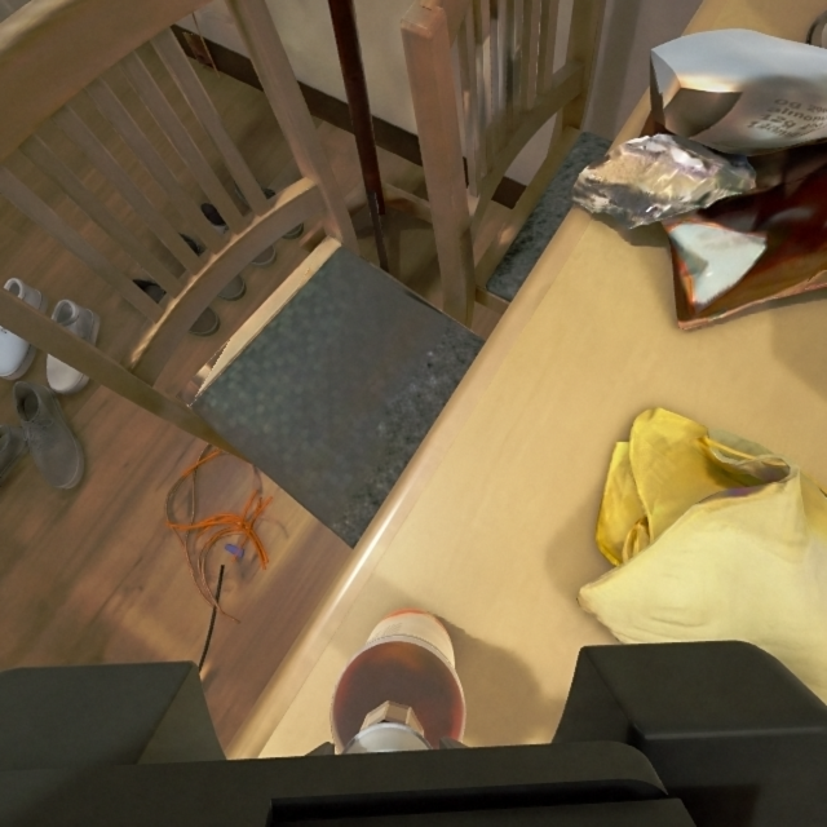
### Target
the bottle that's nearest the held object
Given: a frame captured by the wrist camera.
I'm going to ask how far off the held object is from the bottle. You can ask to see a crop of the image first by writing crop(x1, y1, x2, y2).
crop(220, 557, 490, 827)
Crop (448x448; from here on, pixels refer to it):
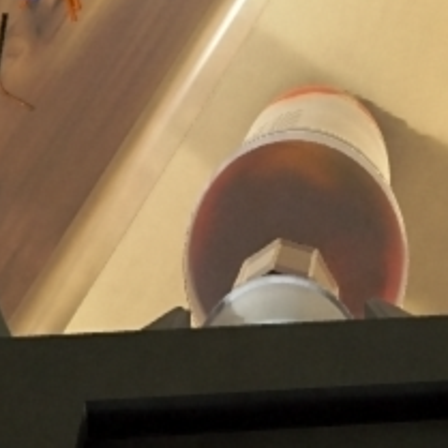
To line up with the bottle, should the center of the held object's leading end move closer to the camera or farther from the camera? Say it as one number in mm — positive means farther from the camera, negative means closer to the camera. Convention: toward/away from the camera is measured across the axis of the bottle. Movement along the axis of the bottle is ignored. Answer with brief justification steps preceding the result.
Leading end at (278, 378), bottle at (278, 327)
Gap along the axis ≈ 42.9 mm
Pushed straight on, it lands at (297, 293)
Its miss has a component of 37.6 px closer to the camera
Scale that way ≈ 5.09 px/mm
Offset = 37.6 / 5.09 = 7.4 mm
Final answer: 7.4
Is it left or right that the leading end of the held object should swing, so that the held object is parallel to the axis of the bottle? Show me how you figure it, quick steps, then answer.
Leading end at (278, 378)
10 mm back along its center line: (278, 403)
If it were straight, that would be at (272, 405)
The difference has a component of 5.4 px right
At about 6.2 px/mm, that's 5.4 / 6.2 = 0.9 mm
Its rear end leans asin(0.9 / 10) = 5° that way, so its leading end points left
Final answer: Right
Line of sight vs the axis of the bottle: 19°
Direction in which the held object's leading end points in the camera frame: [-0.05, 0.32, 0.95]
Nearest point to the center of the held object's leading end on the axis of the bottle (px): (254, 422)
